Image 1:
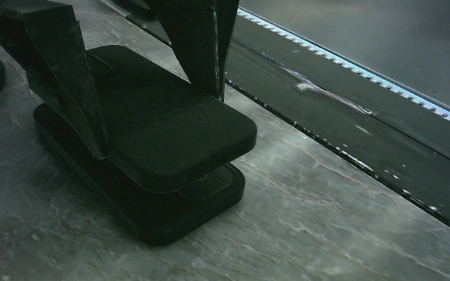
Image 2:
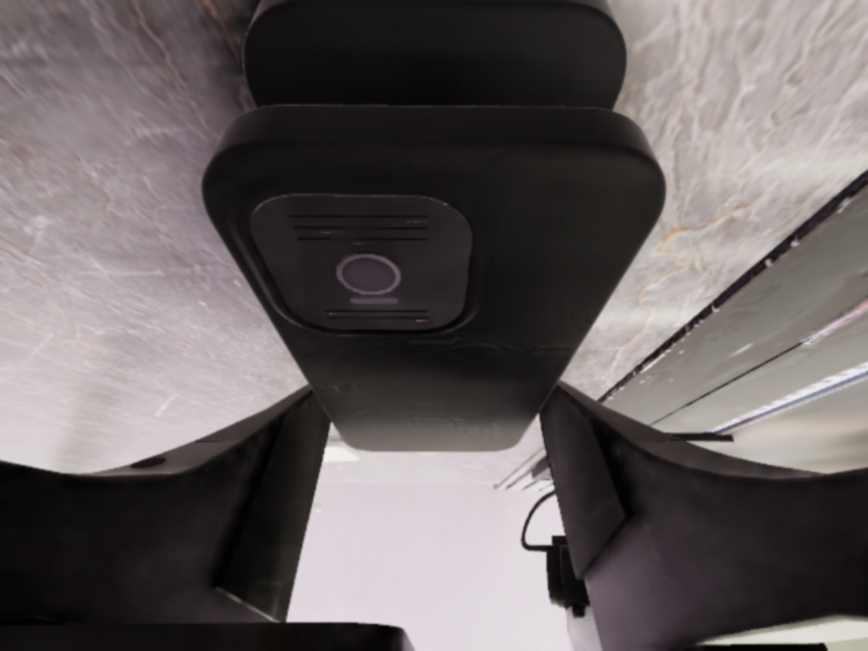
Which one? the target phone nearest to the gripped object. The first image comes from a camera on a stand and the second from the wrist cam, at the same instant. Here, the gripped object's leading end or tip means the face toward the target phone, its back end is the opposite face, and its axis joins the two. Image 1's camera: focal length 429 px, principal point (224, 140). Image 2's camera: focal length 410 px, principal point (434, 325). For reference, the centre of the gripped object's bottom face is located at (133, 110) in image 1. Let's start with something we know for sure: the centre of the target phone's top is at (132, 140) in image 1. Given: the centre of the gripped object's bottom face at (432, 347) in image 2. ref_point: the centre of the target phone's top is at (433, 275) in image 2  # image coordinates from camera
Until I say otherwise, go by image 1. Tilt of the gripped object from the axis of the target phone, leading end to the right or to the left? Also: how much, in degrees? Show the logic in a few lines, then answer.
Leading end at (133, 110)
10 mm back along its center line: (132, 96)
If it were straight, that would be at (133, 97)
The difference has a component of 0.5 px to the left
At about 1.7 px/mm, that's 0.5 / 1.7 = 0.3 mm
Its back end leans asin(0.3 / 10) = 2° that way, so its leading end points to the right
So: 2° right
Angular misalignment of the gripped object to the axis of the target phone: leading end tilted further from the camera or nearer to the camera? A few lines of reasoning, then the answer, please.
If it were straight, the gripped object would be seen about 56° from end-on
It's seen about 59° from end-on
Its back end leans 59 - 56 = 3° further from the camera, so its leading end points nearer to the camera
So: Nearer
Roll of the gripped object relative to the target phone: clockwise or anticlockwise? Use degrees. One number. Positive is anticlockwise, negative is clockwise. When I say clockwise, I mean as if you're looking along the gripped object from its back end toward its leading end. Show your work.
Across its leading end, its midline runs from (77, 131) to (182, 93)
Matched to the target phone, that would run from (77, 132) to (181, 93)
So it's rolled about 0°
So: 0
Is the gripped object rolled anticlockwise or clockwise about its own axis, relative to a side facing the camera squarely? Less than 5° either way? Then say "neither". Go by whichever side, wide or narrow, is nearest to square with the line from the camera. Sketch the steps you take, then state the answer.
Across its leading end, its midline runs from (77, 131) to (182, 93)
Square to the camera, that would run from (69, 114) to (194, 107)
So it's rolled about 31° anticlockwise
So: Anticlockwise
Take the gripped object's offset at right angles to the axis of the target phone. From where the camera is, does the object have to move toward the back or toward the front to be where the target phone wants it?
back
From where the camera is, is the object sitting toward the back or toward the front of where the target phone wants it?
front
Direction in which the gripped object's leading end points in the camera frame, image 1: [-0.06, 0.82, 0.57]
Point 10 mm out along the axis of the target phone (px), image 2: (433, 301)
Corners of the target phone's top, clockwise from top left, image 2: (221, 15), (648, 19), (507, 366), (357, 365)
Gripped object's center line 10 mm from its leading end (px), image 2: (432, 376)
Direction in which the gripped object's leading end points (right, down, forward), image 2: [0.00, -0.84, 0.54]
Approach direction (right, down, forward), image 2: [0.00, -0.87, 0.49]
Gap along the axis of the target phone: 24.7 mm
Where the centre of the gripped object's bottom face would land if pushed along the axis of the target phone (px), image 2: (433, 281)
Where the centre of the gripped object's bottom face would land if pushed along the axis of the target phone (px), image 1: (135, 142)
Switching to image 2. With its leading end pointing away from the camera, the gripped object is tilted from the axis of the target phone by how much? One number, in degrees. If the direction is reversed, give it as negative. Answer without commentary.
3
